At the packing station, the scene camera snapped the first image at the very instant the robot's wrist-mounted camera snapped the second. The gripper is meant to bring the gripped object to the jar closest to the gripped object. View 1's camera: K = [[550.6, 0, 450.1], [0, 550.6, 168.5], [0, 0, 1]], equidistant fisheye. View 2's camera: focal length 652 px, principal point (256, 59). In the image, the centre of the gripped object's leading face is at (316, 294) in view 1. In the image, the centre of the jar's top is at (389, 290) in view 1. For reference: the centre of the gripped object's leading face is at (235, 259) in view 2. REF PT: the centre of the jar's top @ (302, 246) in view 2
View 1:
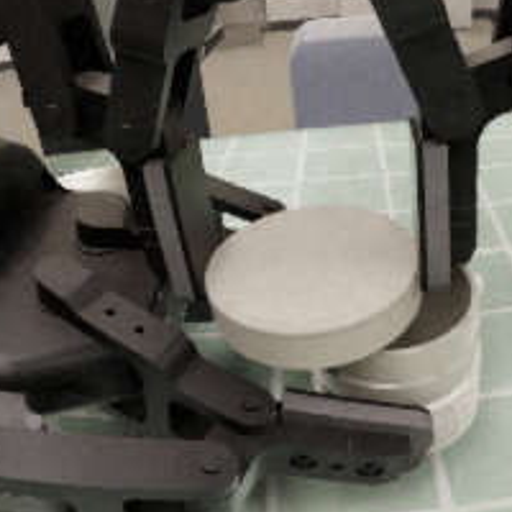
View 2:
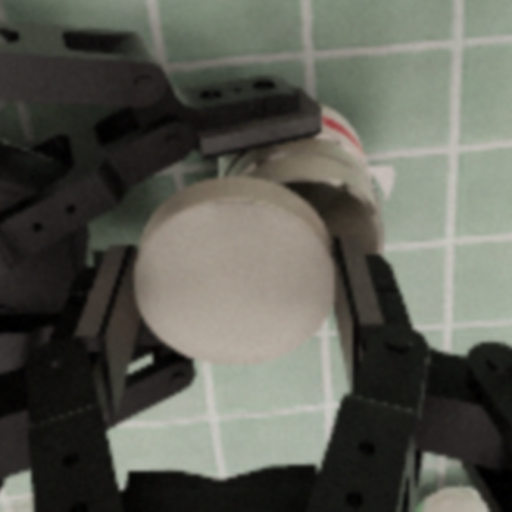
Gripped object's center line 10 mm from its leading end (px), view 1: (310, 262)
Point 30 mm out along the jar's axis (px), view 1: (383, 189)
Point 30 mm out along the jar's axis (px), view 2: (314, 329)
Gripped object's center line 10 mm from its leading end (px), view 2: (235, 284)
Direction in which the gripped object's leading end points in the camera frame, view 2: [-0.01, -0.36, 0.93]
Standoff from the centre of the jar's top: 1.8 mm
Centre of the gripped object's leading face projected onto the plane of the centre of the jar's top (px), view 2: (235, 255)
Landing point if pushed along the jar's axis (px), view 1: (317, 300)
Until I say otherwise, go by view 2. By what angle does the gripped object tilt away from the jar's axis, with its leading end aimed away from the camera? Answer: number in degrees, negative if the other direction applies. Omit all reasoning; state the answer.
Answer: 1
